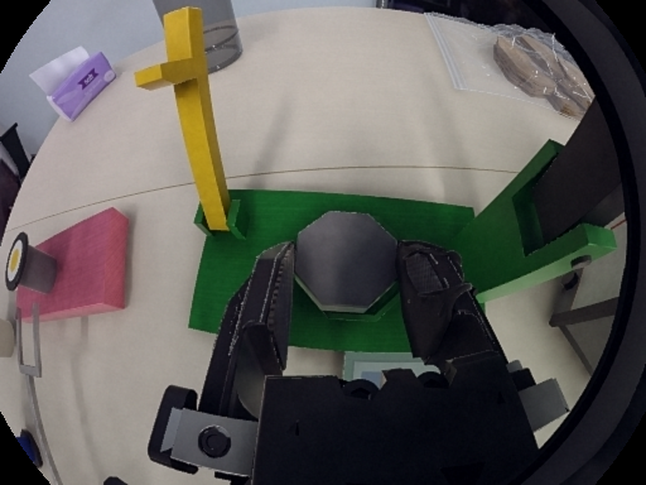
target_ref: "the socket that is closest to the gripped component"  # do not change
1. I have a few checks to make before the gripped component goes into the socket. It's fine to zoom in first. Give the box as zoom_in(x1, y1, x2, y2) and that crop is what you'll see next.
zoom_in(230, 170, 470, 410)
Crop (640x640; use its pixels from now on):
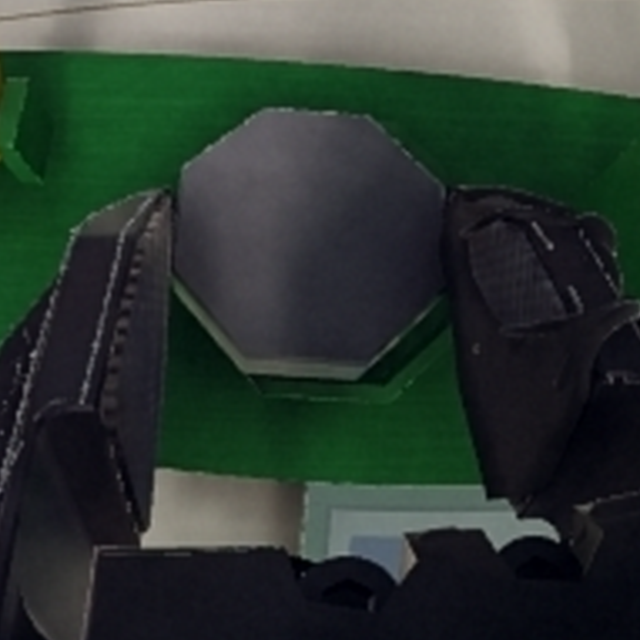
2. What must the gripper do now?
Tilt the gripped component's upper end 5° towards the camera, pivoting on its lower end. Move the gripped component 4.8 mm right and 3.4 mm away from the camera. Then slide it straight in.
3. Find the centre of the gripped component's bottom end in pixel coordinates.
[306, 252]
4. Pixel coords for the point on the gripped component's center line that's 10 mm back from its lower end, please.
[311, 230]
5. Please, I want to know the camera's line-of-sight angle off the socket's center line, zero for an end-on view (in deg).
17°
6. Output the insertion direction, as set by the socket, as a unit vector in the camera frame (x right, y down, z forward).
[0.02, 0.36, 0.93]
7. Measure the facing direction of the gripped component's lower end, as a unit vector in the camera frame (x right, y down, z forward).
[-0.01, 0.45, 0.90]
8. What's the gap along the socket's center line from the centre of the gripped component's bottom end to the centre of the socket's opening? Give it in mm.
4.7 mm
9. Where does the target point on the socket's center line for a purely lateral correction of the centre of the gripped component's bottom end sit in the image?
[337, 242]
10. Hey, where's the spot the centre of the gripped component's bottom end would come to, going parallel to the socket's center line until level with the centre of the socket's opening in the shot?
[304, 259]
